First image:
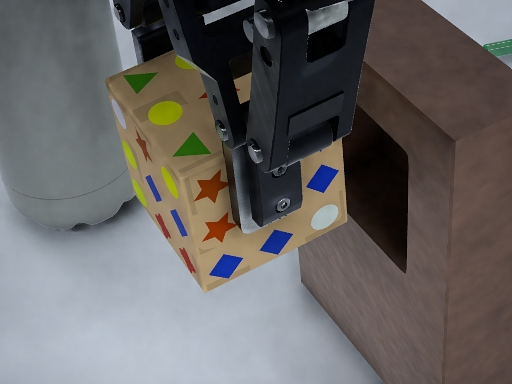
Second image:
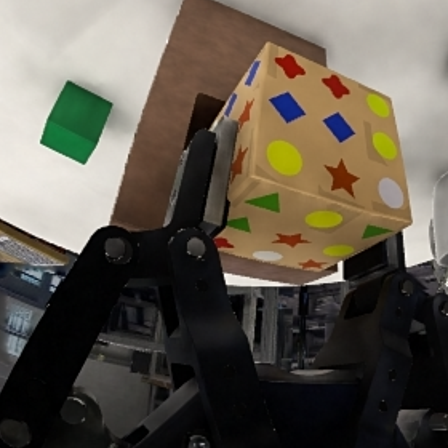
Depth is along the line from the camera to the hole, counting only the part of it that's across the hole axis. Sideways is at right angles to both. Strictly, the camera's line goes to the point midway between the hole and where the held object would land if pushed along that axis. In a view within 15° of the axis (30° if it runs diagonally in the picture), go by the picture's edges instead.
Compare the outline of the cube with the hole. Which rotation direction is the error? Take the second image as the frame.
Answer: Clockwise
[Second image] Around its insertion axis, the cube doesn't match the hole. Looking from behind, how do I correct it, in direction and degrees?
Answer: Counter-clockwise by 1.6°
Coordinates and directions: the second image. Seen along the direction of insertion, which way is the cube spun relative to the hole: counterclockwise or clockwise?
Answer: It's spun clockwise.
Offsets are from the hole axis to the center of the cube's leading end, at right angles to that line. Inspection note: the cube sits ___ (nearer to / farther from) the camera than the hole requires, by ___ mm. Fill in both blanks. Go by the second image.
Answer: Nearer to, 25 mm
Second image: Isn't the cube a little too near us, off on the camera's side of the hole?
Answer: Yes
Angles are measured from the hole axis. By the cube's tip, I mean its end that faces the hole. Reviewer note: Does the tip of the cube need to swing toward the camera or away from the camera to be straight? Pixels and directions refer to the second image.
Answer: The tip needs to swing 1.8° away from the camera.
